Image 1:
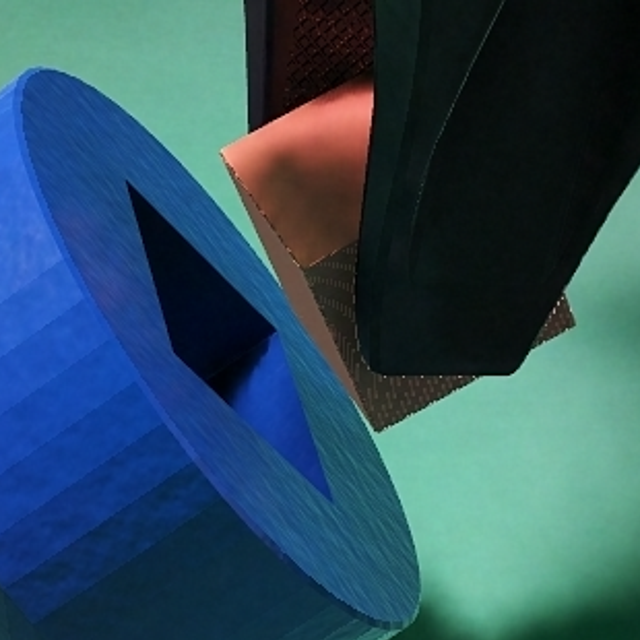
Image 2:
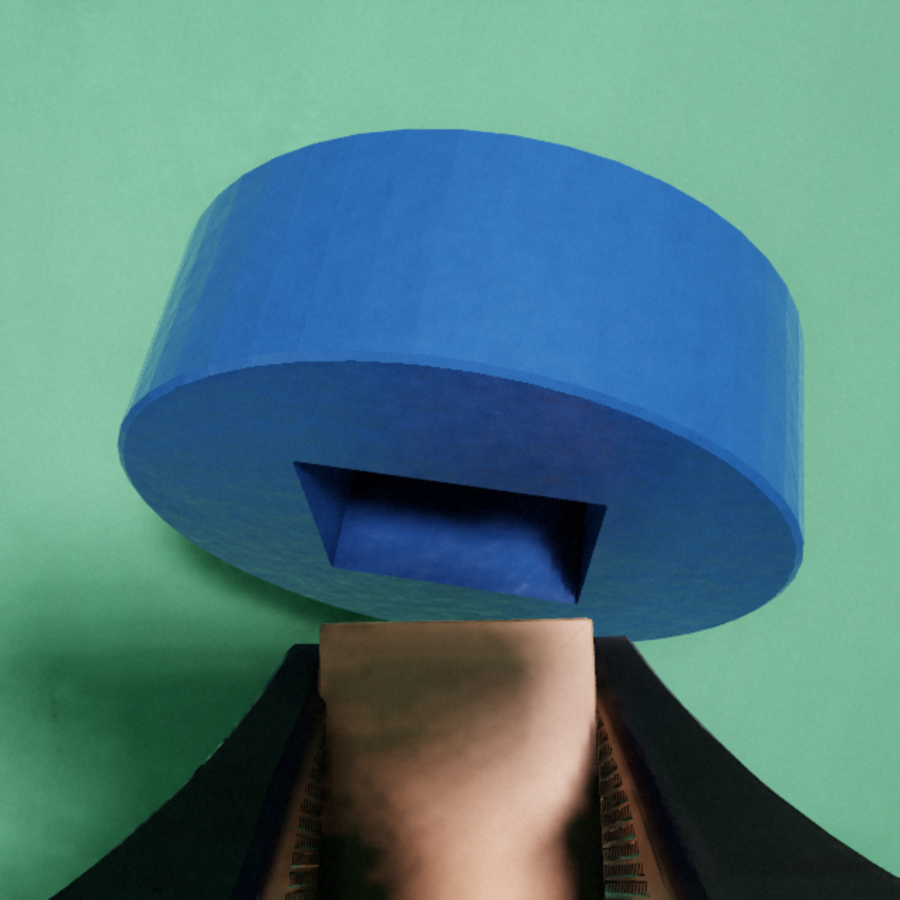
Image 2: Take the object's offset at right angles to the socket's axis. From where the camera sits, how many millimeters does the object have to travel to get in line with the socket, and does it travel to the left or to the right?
2.9 mm, to the left
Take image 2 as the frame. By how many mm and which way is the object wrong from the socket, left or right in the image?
2.9 mm right
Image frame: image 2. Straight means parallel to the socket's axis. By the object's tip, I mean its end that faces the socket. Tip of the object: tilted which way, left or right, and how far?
10.9° to the left
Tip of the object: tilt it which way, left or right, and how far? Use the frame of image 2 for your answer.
10.9° to the right
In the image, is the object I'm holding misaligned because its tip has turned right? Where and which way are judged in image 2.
No
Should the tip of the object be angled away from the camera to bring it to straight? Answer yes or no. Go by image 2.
yes
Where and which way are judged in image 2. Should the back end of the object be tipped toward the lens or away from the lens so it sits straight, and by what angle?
Toward the lens, 15.1°
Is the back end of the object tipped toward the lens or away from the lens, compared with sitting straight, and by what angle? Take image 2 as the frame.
Away from the lens, 15.1°
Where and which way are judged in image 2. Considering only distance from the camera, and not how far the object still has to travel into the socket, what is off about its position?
It is too far from the camera
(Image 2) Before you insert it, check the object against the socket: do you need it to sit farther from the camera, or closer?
Closer
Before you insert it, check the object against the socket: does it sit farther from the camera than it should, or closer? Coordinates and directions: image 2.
Farther
